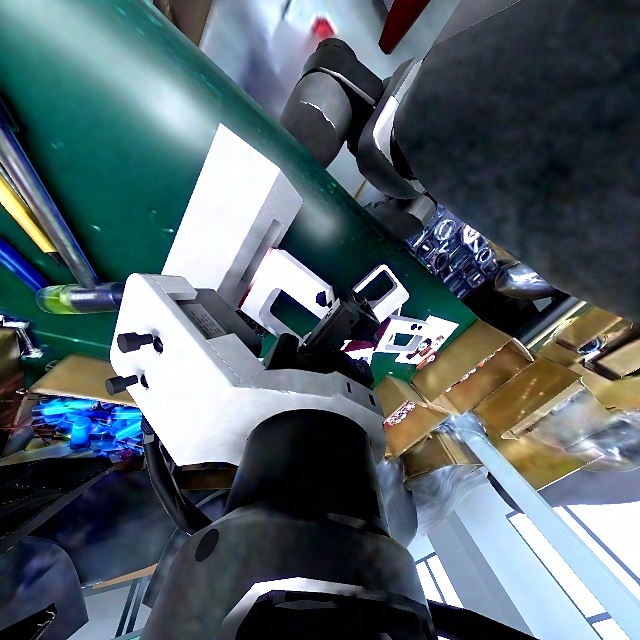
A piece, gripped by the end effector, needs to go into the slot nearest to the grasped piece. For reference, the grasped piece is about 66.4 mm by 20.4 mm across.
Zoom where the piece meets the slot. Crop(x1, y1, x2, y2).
crop(160, 170, 370, 380)
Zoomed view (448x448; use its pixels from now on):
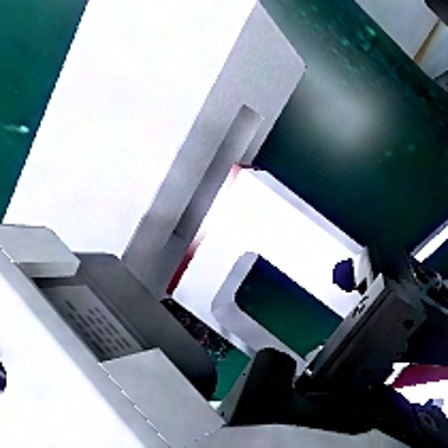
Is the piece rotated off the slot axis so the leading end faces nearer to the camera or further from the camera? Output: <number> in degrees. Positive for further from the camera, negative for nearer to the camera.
1
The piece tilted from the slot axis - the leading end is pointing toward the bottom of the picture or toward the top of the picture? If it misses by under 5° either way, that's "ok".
ok
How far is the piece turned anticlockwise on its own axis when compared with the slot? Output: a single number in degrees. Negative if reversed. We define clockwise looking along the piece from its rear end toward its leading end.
5
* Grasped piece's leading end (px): (210, 230)
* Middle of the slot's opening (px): (213, 183)
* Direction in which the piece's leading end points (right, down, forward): [-0.78, -0.62, 0.01]
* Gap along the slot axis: 10 mm
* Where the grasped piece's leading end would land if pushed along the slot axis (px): (191, 215)
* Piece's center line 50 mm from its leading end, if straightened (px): (301, 300)
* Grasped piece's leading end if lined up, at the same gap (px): (232, 198)
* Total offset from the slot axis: 17 mm
